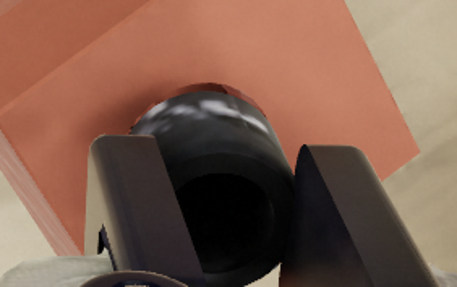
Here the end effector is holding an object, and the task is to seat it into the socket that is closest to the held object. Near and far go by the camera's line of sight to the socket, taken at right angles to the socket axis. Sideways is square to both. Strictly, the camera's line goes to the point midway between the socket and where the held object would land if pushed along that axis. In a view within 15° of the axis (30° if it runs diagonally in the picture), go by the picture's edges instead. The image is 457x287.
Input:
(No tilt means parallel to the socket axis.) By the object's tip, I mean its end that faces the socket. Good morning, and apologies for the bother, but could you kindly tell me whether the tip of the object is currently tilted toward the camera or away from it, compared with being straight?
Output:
Away
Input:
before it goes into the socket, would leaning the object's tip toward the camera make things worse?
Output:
no
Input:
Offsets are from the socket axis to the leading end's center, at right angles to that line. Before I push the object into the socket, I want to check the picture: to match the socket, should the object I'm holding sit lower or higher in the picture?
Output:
lower
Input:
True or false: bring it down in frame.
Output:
True
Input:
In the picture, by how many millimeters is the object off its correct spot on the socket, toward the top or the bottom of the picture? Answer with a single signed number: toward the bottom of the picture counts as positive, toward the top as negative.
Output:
-0.7 mm
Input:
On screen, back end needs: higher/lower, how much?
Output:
Higher, 16°
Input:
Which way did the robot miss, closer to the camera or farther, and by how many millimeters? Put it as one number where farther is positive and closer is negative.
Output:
-4.3 mm
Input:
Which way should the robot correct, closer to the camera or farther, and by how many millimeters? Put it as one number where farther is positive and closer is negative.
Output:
+4.3 mm
